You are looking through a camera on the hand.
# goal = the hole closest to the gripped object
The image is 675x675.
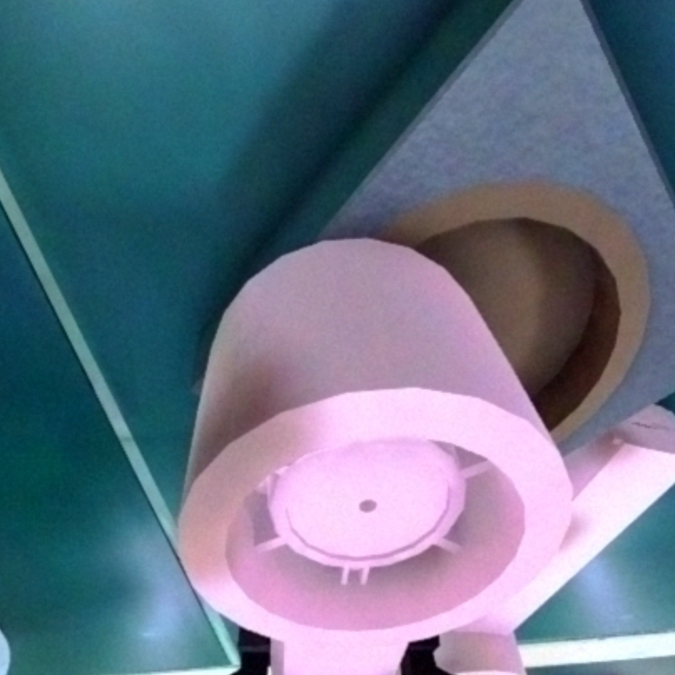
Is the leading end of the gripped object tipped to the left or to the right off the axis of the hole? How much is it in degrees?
Left, 1.5°
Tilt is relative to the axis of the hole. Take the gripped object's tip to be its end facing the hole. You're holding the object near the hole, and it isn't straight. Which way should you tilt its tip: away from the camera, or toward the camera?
toward
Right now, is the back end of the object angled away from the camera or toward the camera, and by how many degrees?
Toward the camera, 4.8 degrees
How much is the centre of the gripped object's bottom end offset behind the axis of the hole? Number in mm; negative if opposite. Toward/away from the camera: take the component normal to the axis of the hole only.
-9.2
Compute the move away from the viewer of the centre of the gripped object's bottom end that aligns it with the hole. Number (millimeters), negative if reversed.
9.2
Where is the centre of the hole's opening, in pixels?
x=468, y=373
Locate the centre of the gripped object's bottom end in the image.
x=348, y=386
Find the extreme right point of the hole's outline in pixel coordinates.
x=620, y=326
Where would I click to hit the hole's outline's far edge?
x=481, y=465
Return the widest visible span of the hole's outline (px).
313 px
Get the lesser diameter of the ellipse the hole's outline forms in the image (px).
230 px
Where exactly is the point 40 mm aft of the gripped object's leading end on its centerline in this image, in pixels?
x=369, y=518
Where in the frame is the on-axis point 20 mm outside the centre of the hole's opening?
x=490, y=433
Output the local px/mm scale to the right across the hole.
4.6
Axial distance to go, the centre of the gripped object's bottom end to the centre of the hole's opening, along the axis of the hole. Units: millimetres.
3.4 mm
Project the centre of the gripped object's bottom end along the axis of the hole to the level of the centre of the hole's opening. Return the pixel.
x=347, y=377
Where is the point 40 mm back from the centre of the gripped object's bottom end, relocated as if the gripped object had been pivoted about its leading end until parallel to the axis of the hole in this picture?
x=369, y=531
